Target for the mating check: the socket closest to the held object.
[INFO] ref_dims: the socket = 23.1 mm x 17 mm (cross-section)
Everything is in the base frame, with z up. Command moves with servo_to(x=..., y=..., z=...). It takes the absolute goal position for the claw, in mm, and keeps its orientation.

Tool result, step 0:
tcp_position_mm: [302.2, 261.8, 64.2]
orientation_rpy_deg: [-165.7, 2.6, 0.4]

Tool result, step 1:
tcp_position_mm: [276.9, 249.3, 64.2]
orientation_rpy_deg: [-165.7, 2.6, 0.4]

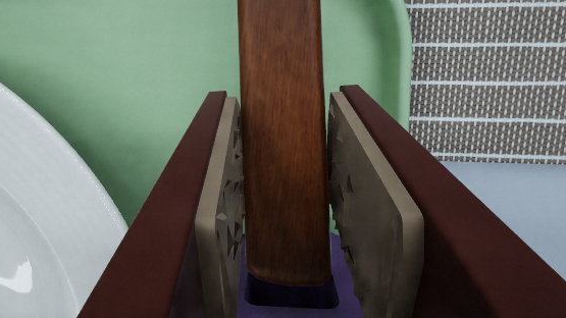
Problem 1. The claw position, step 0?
[302.2, 261.8, 64.2]
